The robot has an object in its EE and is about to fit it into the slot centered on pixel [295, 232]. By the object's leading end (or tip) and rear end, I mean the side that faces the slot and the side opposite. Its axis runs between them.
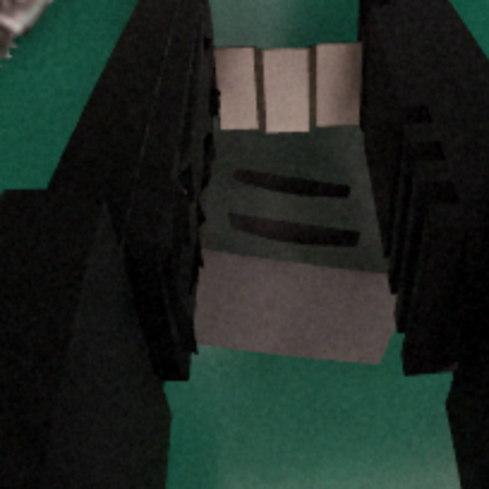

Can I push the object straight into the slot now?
No. Swing the object's rear end 12° right and 8° to the far side, pivoting on its leading end. Shift the object 3.5 mm right and 6.9 mm to the far side. Then slide it straight in.

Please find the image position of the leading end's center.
[294, 124]

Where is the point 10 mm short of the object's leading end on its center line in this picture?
[292, 44]

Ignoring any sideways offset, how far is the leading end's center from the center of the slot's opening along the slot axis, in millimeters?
19.5 mm

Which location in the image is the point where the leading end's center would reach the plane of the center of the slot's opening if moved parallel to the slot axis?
[261, 257]
